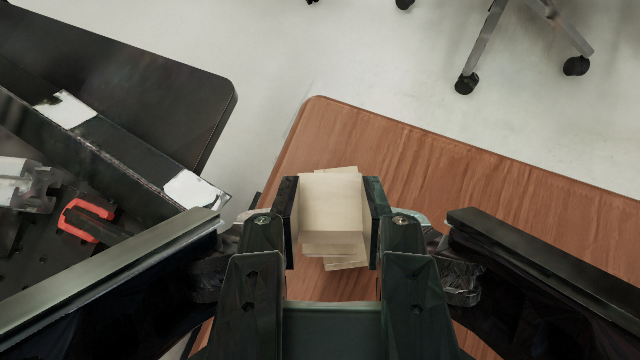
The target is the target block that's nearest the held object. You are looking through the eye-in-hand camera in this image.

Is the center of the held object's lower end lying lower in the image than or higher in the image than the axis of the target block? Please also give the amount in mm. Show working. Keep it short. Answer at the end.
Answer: Leading end at (329, 215), target block at (329, 224)
Gap along the axis ≈ 21.3 mm
Pushed straight on, it lands at (329, 221)
Its miss has a component of 3.1 px toward the top of the picture
Scale that way ≈ 1.88 px/mm
Offset = 3.1 / 1.88 = 1.6 mm
=> higher, 1.6 mm
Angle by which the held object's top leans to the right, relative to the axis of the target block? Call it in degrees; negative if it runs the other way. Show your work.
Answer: Leading end at (329, 215)
10 mm back along its center line: (329, 204)
If it were straight, that would be at (330, 211)
The difference has a component of 0.1 px to the left
At about 2.27 px/mm, that's 0.1 / 2.27 = 0.0 mm
Its top leans asin(0.0 / 10) = 0° that way
=> 0
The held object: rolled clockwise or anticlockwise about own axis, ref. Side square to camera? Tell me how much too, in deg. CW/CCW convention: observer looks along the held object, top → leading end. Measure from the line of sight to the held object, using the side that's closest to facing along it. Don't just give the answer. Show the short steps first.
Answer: Across its leading end, its midline runs from (298, 215) to (361, 214)
Square to the camera, that would run from (298, 214) to (361, 215)
So it's rolled about 1° anticlockwise
=> anticlockwise, 1°
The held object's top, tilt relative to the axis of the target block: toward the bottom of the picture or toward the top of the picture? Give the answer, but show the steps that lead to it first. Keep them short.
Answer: Leading end at (329, 215)
10 mm back along its center line: (329, 204)
If it were straight, that would be at (330, 211)
The difference has a component of 7.1 px toward the top of the picture
At about 2.24 px/mm, that's 7.1 / 2.24 = 3.2 mm
Its top leans asin(3.2 / 10) = 19° that way, so its leading end points toward the bottom of the picture
=> up
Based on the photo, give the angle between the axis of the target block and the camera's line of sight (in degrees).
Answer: 8°
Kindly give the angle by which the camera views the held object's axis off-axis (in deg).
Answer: 28°
